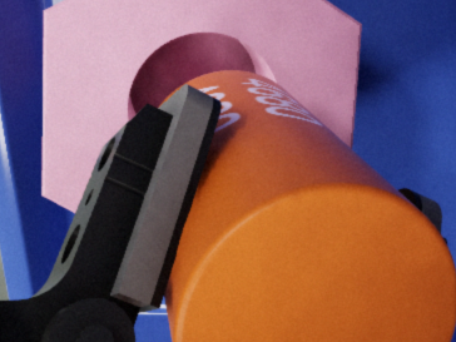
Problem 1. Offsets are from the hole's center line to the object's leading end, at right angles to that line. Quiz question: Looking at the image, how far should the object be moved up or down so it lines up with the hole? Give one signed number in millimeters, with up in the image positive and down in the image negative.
+6.6 mm

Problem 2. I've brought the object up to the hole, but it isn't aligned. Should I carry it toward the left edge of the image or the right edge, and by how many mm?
The left edge, 3.1 mm

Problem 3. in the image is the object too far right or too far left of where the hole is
too far right

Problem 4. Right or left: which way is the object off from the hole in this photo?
It's off to the right.

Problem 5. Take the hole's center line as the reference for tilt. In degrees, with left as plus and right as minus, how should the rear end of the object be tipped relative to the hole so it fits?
+3°

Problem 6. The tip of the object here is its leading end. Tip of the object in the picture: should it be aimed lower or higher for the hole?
lower

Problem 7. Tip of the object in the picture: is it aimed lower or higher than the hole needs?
higher
